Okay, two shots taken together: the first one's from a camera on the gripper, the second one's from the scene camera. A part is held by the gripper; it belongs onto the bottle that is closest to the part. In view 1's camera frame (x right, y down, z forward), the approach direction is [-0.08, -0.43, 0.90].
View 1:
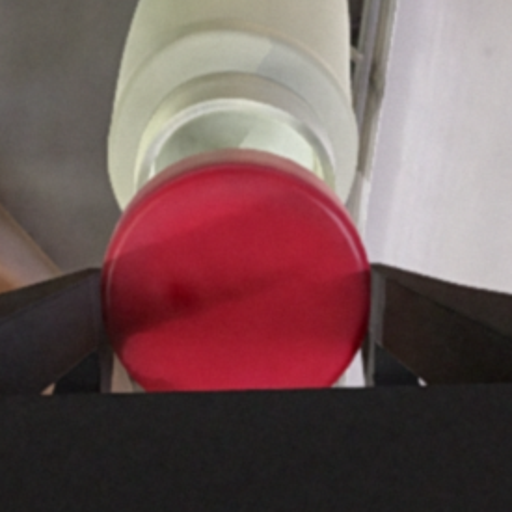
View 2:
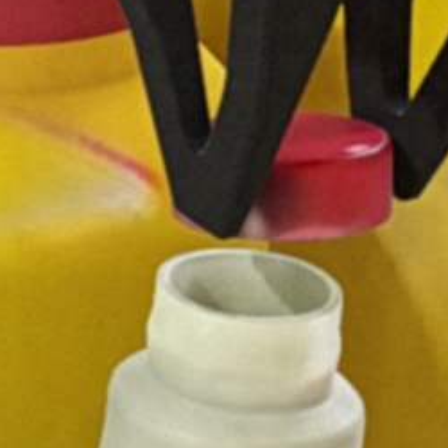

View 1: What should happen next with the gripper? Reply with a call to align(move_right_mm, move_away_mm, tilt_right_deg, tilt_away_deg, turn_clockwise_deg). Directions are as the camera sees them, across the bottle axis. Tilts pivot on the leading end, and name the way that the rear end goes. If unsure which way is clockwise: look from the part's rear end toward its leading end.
align(0.3, -6.5, 1, 8, 0)
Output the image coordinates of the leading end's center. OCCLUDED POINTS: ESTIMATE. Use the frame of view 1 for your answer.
[237, 275]
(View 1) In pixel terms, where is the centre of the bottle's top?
[236, 198]
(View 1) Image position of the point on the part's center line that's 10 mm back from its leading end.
[237, 294]
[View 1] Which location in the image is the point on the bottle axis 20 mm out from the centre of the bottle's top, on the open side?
[238, 244]
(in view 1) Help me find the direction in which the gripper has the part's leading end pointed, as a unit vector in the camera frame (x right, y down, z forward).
[-0.07, -0.30, 0.95]
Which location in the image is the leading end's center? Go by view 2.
[281, 211]
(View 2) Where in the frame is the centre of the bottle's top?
[249, 283]
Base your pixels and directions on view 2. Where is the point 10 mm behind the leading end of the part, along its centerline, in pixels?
[282, 156]
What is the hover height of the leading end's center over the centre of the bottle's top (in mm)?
16
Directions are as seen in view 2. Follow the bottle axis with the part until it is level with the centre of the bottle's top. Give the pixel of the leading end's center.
[271, 297]
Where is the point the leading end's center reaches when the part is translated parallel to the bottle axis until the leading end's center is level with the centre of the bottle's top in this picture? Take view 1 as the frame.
[235, 235]
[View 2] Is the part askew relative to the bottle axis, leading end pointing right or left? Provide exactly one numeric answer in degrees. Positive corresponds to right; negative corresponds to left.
6
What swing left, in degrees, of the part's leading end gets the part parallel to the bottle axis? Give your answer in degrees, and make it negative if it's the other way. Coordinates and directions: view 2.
6
